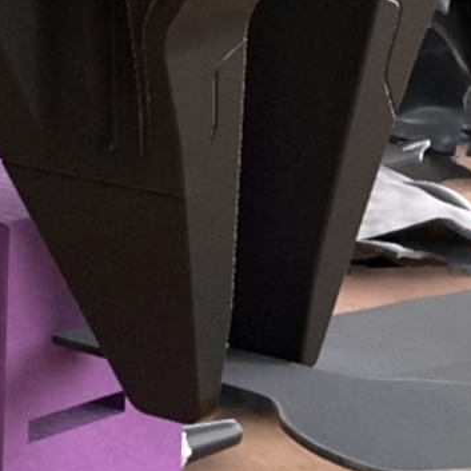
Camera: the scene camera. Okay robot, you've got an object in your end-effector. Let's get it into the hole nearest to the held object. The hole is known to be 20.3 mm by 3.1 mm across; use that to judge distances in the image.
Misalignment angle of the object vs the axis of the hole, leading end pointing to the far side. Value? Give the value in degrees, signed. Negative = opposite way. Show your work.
Leading end at (85,331)
50 mm back along its center line: (404,415)
If it were straight, that would be at (412,407)
The difference has a component of 5.7 px to the near side
At about 4.17 px/mm, that's 5.7 / 4.17 = 1.4 mm
Its back end leans asin(1.4 / 50) = 2° that way, so its leading end points to the far side
So: 2
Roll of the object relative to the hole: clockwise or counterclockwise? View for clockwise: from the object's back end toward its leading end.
clockwise
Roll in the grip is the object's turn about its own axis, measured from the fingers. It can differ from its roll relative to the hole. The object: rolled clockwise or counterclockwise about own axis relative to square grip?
clockwise
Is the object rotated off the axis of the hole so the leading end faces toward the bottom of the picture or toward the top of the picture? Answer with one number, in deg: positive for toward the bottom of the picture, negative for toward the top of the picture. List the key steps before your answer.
Leading end at (85,331)
50 mm back along its center line: (404,415)
If it were straight, that would be at (412,407)
The difference has a component of 9.9 px toward the bottom of the picture
At about 8.33 px/mm, that's 9.9 / 8.33 = 1.2 mm
Its back end leans asin(1.2 / 50) = 1° that way, so its leading end points toward the top of the picture
So: -1
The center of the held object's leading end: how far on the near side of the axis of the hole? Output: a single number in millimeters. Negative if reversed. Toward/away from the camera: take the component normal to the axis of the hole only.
3.7
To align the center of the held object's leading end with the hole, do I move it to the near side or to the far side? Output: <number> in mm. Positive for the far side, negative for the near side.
3.7
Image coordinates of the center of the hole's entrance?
(77,416)
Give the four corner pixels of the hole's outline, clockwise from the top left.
(28,420), (125,389), (125,411), (27,444)
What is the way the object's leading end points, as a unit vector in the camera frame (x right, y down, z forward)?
[-0.81, -0.19, 0.56]
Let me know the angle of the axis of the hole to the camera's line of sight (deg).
54
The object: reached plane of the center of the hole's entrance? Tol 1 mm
yes
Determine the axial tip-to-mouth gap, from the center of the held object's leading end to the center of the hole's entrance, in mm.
0.7
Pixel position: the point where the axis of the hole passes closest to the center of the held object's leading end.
(82,417)
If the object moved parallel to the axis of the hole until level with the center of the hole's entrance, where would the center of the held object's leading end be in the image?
(81,330)
